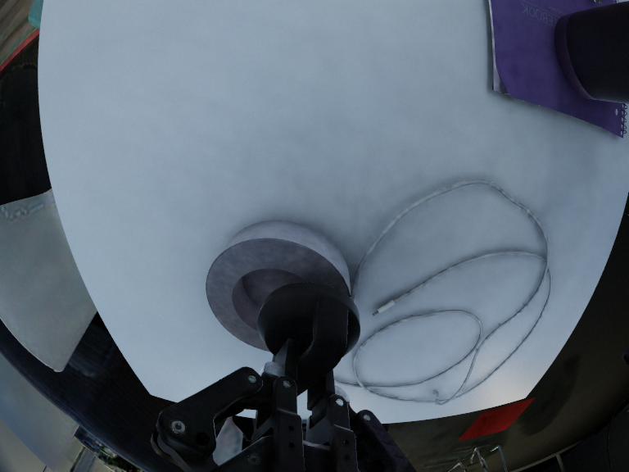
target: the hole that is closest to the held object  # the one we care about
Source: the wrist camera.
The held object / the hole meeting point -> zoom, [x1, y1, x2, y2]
[150, 152, 470, 472]
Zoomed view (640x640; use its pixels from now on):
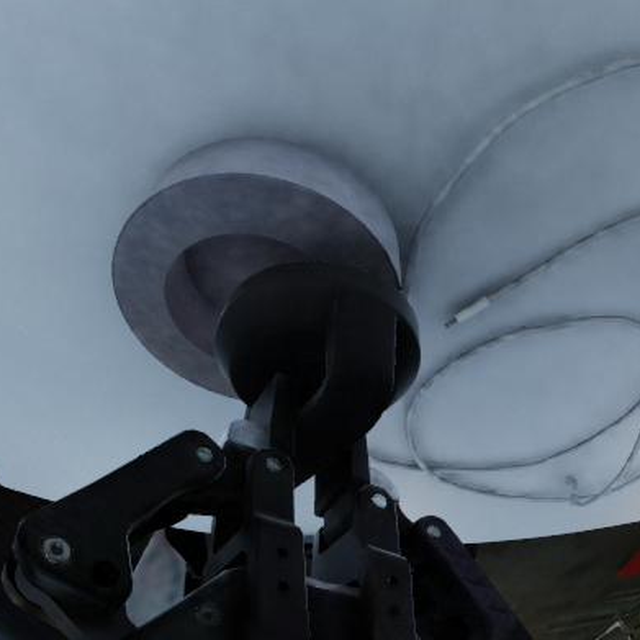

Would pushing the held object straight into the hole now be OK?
Not yet. Move the held object 29.4 mm left and 11.0 mm away from the camera. Then guide it straight in.
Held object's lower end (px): [319, 338]
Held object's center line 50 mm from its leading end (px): [305, 443]
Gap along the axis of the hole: 21.2 mm
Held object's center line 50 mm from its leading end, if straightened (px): [306, 442]
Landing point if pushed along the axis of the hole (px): [323, 303]
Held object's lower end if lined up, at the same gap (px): [241, 342]
